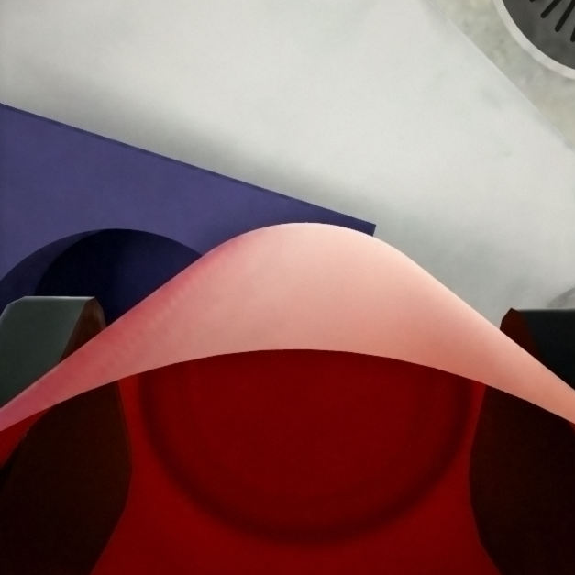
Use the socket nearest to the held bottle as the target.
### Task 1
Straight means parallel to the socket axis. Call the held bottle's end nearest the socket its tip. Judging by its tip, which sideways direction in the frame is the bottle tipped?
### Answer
Right
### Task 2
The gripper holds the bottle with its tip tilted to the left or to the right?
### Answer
The tip is tilted to the right.
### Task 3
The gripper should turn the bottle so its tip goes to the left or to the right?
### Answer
So the tip goes to the left.
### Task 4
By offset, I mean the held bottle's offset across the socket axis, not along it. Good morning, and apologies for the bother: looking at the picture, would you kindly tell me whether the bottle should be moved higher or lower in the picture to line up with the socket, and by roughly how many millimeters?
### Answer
Lower, by 2 mm
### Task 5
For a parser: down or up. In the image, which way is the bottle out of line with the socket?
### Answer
up
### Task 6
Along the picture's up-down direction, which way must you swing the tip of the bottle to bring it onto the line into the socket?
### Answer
Downward
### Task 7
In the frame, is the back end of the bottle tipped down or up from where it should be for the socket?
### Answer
down
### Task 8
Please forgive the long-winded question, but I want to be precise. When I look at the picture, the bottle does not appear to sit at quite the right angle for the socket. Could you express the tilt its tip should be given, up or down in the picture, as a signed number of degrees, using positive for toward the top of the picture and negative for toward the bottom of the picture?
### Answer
-3.8°
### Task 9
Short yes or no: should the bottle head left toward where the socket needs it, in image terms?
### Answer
Yes
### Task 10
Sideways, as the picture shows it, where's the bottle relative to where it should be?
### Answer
Too far right
